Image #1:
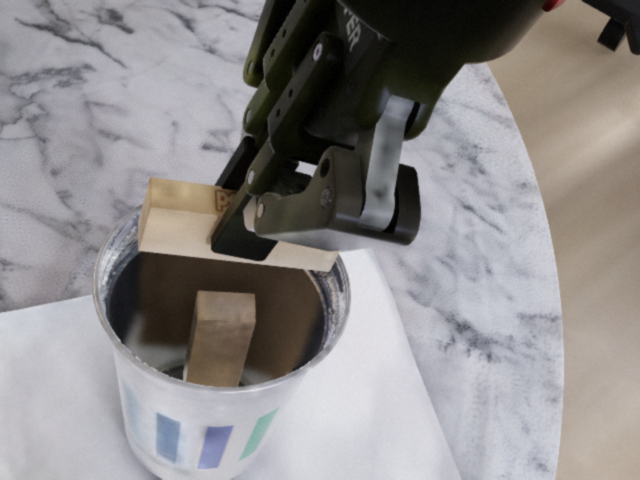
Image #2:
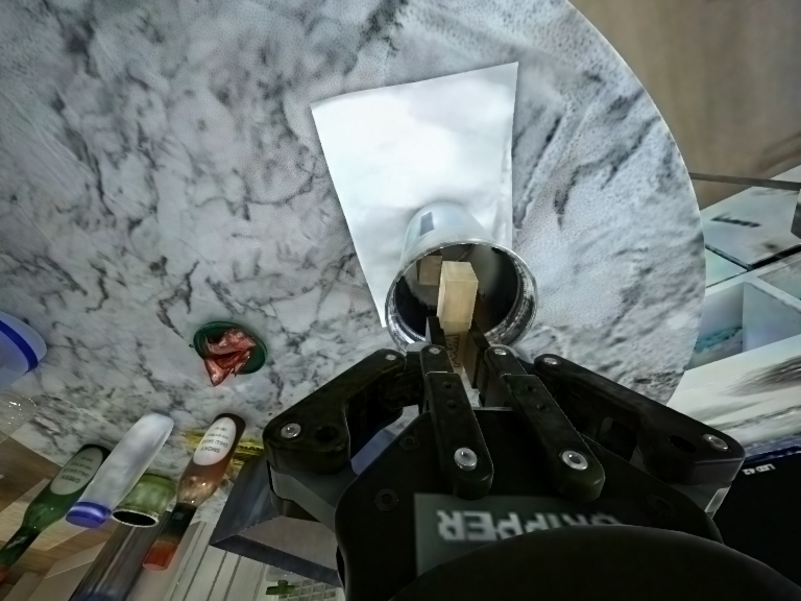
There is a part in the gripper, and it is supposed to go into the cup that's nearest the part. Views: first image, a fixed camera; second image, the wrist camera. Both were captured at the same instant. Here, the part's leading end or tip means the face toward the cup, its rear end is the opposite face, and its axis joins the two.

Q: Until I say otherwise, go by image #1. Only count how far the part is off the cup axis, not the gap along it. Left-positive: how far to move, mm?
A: 1 mm
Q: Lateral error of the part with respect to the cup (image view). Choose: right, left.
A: Right
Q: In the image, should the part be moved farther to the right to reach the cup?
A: No
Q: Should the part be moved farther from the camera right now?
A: No
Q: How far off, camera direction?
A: 10 mm too far from the camera.
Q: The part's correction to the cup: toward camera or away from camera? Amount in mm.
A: Toward camera, 10 mm.
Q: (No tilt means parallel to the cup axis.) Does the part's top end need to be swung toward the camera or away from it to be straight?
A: The top end needs to be swung toward the camera.
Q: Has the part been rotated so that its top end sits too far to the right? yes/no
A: yes
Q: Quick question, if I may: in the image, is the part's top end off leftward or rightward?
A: It is off 6° rightward.
